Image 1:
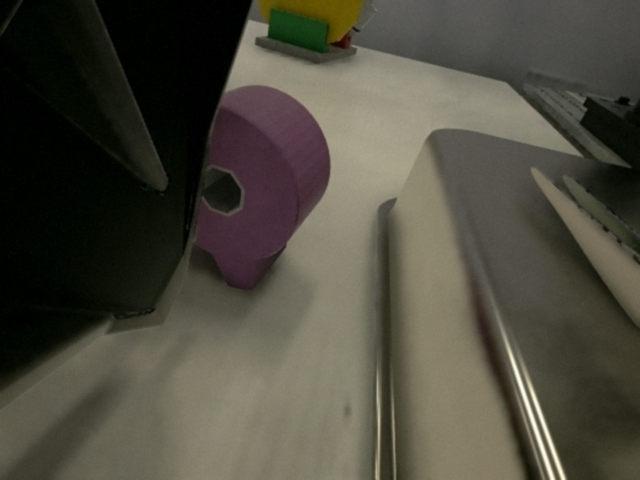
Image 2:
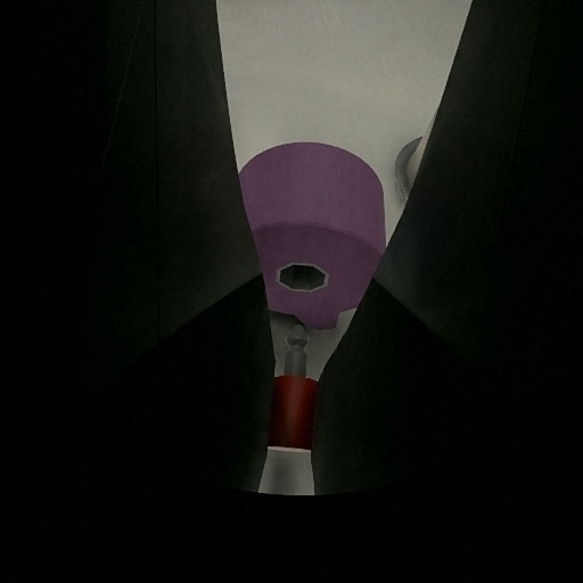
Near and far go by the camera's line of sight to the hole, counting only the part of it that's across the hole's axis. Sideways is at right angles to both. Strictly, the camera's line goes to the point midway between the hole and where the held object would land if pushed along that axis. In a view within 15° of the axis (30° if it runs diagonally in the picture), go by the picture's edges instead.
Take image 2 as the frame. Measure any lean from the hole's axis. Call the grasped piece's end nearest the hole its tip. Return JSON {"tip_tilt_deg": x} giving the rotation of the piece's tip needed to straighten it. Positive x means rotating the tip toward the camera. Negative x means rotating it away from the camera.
{"tip_tilt_deg": -5}
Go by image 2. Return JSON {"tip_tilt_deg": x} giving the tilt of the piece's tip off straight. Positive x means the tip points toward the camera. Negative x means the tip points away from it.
{"tip_tilt_deg": 5}
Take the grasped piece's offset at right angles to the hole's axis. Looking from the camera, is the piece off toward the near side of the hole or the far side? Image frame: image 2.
Far side
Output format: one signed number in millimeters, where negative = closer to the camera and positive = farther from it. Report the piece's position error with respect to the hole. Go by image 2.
4.3
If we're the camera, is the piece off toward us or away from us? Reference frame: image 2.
away from us
